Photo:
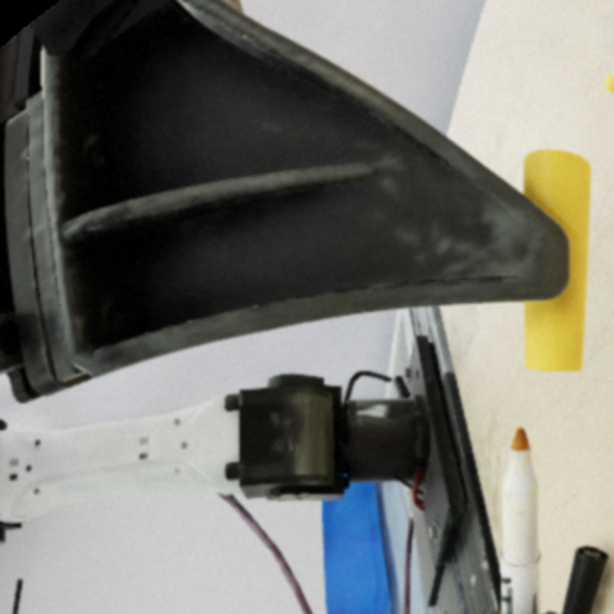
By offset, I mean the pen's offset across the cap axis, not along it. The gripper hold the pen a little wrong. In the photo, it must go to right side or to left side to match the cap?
Right side
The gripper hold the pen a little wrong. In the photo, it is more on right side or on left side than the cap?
Left side
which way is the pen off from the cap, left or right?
left
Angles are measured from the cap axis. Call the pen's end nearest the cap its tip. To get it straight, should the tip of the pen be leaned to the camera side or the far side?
Lean it 12° to the far side.
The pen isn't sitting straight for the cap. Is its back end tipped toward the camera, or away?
Away
